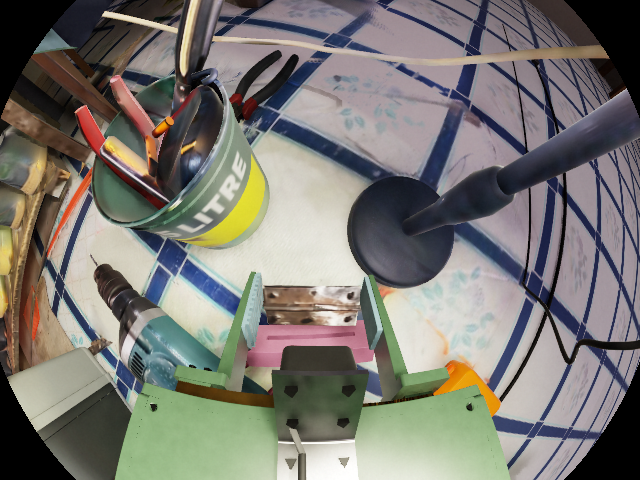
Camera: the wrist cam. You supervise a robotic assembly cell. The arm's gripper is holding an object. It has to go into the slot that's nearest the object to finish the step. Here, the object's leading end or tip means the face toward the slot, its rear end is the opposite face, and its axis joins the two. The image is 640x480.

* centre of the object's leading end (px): (312, 325)
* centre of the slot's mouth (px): (310, 336)
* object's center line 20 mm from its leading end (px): (313, 306)
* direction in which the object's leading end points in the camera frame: [-0.06, 0.90, 0.43]
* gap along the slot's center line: 1.5 cm
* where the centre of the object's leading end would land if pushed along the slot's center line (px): (313, 337)
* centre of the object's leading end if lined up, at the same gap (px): (309, 324)
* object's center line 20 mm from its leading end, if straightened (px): (310, 306)
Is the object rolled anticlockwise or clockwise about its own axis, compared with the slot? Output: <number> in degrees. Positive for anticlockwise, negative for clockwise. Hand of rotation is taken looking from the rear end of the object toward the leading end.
0
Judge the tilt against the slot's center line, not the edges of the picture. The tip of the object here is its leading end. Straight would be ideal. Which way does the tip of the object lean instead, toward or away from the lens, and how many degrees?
Away from the lens, 2°
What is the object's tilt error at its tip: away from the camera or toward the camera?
The tip is off by 2° away from the camera.
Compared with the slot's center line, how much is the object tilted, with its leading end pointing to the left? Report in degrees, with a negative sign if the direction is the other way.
6
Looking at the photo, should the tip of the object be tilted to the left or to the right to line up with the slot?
To the right.
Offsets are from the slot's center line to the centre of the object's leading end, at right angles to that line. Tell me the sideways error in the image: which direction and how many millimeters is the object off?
Right, 2 mm
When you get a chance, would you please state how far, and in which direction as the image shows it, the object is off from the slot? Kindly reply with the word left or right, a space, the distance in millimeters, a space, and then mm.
right 2 mm
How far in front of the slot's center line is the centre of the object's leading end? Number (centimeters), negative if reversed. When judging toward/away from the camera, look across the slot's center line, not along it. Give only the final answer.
0.1
